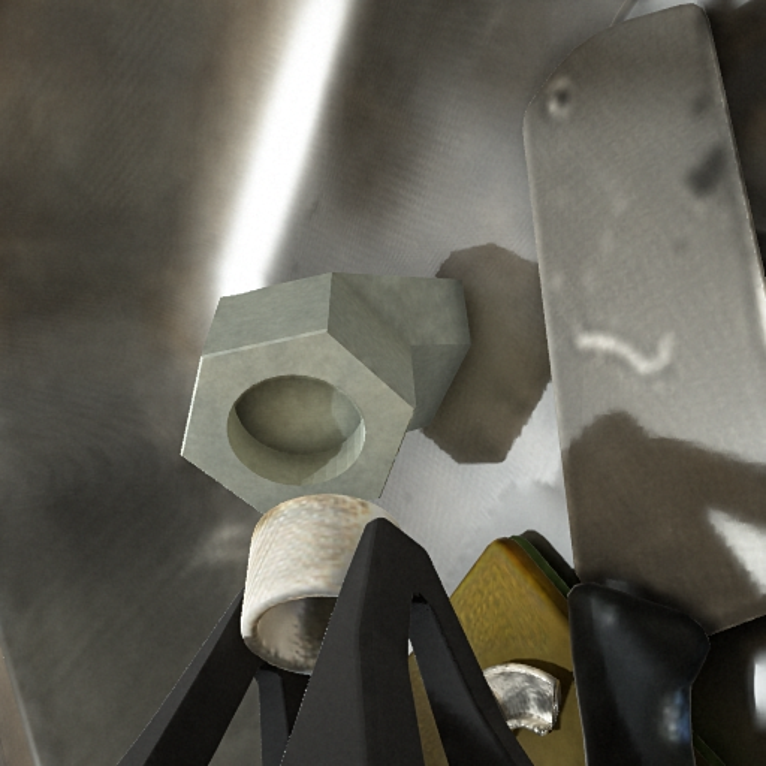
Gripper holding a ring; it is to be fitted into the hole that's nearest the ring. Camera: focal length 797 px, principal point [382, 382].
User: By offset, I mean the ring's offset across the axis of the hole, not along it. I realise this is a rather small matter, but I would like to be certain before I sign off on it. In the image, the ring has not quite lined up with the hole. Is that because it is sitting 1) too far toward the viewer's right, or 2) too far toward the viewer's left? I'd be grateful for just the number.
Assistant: 1
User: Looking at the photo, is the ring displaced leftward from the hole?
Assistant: No
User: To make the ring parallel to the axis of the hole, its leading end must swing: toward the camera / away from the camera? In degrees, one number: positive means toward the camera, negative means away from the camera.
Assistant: -8.8
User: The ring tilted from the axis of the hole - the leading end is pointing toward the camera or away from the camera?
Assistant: toward
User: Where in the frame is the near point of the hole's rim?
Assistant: [300, 374]
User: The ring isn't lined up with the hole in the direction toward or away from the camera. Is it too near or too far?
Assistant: Too near
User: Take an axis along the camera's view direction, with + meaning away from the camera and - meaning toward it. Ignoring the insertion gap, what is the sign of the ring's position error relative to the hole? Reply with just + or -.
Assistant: -
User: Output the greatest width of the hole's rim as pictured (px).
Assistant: 138 px
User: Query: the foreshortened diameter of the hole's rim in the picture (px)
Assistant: 110 px
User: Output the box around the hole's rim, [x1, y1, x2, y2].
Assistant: [226, 375, 364, 485]
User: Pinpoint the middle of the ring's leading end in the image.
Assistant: [328, 541]
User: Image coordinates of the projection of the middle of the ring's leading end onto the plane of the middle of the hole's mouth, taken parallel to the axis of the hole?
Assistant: [334, 426]
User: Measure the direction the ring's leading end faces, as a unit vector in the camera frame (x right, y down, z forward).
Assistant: [-0.02, -0.67, 0.74]
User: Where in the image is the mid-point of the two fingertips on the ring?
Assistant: [332, 565]
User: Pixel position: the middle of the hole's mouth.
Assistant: [296, 432]
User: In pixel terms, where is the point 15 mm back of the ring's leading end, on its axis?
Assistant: [326, 609]
